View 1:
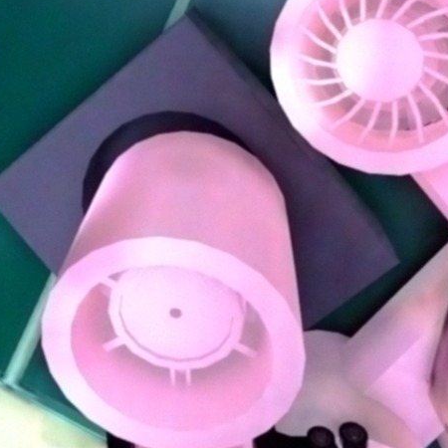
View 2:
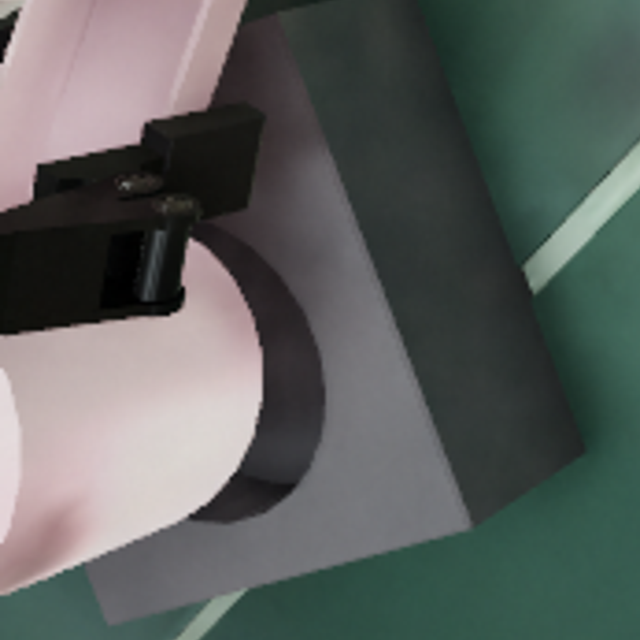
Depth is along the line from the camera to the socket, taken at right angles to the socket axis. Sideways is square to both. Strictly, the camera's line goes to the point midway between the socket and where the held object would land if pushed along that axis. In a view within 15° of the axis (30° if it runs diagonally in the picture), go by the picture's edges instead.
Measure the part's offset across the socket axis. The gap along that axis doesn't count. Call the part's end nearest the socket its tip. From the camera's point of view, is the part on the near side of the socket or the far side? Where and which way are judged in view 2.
The far side.
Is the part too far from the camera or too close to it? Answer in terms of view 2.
Too far from the camera, by 4.1 mm.
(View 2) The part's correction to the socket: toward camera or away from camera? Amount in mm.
Toward camera, 4.1 mm.
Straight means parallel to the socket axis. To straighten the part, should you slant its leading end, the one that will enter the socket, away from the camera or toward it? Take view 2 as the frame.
toward
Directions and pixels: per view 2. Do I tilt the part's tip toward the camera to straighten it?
Yes.
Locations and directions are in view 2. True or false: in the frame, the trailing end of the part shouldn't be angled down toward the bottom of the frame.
False
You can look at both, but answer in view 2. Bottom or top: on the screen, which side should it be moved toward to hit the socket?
bottom
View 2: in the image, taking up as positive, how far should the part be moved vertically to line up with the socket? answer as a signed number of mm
-4.5 mm
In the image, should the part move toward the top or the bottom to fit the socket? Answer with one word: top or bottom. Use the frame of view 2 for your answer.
bottom
